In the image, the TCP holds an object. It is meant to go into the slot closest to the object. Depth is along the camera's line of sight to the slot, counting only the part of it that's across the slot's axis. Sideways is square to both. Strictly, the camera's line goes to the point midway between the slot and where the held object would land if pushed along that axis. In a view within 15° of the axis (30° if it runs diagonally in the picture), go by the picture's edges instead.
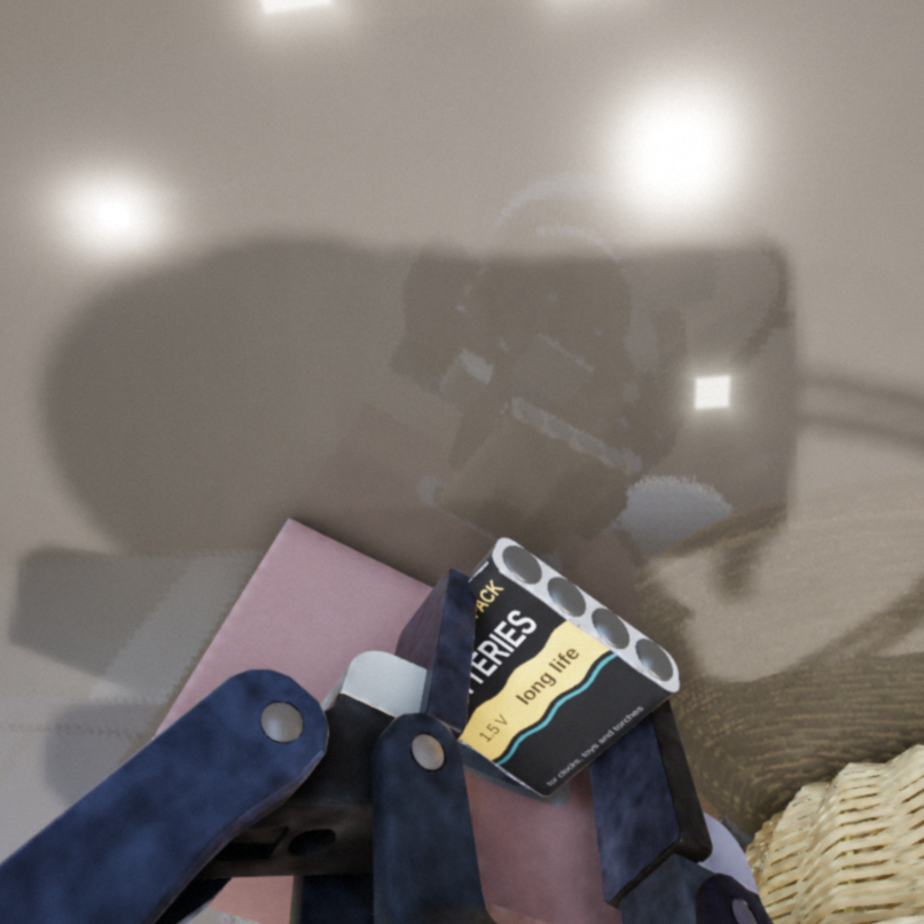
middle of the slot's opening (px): (463, 737)
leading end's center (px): (472, 728)
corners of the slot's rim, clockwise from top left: (378, 674), (548, 748), (549, 800), (364, 723)
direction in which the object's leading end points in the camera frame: [-0.56, 0.73, 0.39]
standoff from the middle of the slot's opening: 1.9 mm
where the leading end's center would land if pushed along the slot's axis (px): (468, 732)
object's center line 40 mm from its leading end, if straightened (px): (576, 622)
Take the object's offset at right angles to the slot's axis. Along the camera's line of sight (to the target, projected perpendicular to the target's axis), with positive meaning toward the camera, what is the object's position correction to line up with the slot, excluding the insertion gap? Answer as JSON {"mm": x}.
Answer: {"mm": 1.7}
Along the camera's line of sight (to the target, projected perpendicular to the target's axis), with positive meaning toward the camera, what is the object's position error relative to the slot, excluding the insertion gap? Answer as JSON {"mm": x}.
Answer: {"mm": -1.7}
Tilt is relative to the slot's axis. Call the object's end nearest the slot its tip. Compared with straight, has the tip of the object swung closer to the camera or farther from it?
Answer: closer
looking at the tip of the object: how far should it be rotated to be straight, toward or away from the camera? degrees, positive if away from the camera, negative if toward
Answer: +2°
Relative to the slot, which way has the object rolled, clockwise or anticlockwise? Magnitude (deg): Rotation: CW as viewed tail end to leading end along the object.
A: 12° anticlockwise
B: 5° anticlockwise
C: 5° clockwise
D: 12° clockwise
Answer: D
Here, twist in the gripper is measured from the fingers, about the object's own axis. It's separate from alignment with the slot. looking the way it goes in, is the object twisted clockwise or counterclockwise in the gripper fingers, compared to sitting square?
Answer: clockwise
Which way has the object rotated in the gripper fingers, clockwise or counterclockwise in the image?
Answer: Clockwise
